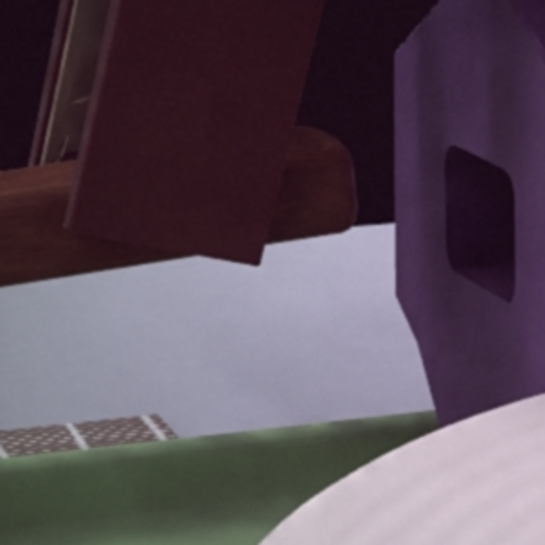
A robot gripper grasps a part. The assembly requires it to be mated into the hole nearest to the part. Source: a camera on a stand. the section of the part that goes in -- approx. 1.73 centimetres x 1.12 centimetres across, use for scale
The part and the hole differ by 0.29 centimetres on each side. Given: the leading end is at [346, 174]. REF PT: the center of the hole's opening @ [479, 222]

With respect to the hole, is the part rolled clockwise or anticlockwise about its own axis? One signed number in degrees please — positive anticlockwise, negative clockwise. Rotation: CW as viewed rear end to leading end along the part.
-1
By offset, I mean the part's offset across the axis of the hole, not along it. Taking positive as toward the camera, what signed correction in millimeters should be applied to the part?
+7.1 mm
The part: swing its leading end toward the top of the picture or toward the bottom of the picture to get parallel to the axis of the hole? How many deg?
down, 5°
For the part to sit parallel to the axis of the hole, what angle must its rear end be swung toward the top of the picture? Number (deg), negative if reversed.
5
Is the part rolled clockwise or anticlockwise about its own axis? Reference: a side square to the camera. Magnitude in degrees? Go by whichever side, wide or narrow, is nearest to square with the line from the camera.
clockwise, 15°
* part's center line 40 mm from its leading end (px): [35, 224]
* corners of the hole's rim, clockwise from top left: [445, 140], [516, 174], [514, 307], [444, 265]
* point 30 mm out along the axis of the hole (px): [255, 241]
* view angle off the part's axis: 73°
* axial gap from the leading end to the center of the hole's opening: 14.9 mm
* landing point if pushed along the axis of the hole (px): [453, 166]
